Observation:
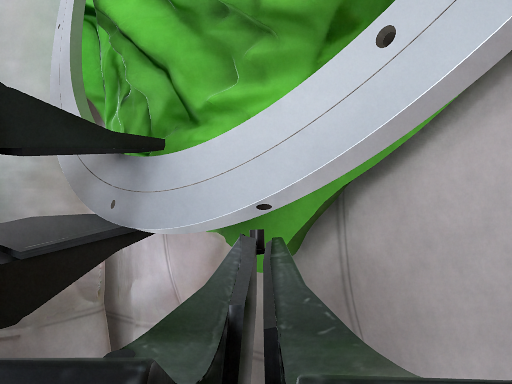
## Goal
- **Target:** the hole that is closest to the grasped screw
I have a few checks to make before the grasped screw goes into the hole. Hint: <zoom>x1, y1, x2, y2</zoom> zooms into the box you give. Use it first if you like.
<zoom>200, 180, 300, 280</zoom>
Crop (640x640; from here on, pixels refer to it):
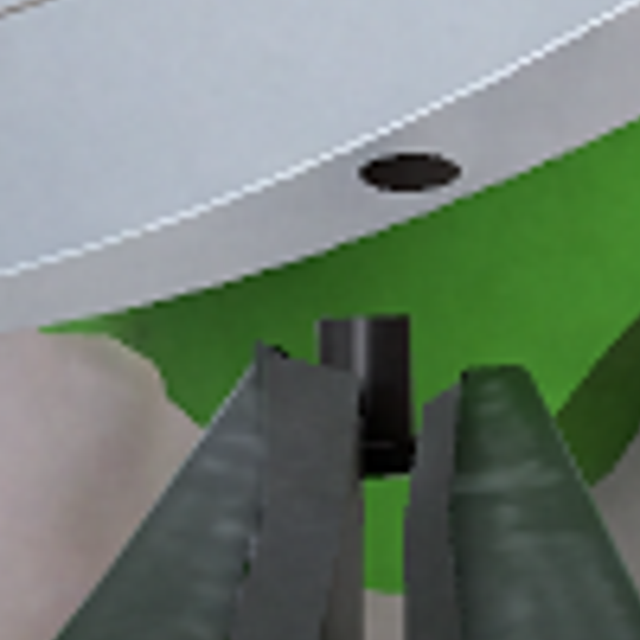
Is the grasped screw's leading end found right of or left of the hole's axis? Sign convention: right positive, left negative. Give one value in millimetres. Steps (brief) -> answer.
Leading end at (363, 316), hole at (410, 172)
Gap along the axis ≈ 4.7 mm
Pushed straight in, it lands at (362, 217)
Its miss has a component of 48.6 px left
Scale that way ≈ 22.61 px/mm
Offset = 48.6 / 22.61 = 2.1 mm
So: -2.1
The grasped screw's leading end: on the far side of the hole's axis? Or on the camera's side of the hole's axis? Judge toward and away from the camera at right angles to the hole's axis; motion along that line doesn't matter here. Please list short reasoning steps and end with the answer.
Leading end at (363, 316), hole at (410, 172)
Gap along the axis ≈ 4.7 mm
Pushed straight in, it lands at (362, 217)
Its miss has a component of 44.2 px away from the camera
Scale that way ≈ 8.4 px/mm
Offset = 44.2 / 8.4 = 5.3 mm
So: far side
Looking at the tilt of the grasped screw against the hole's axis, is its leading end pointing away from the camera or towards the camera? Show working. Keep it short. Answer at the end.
If it were straight, the grasped screw would be seen about 70° from end-on
It's seen about 91° from end-on
Its tail end leans 91 - 70 = 21° away from the camera, so its leading end points towards the camera
So: towards
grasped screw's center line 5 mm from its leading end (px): (367, 429)
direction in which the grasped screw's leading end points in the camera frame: [-0.03, -1.00, 0.06]
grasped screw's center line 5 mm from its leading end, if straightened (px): (364, 424)
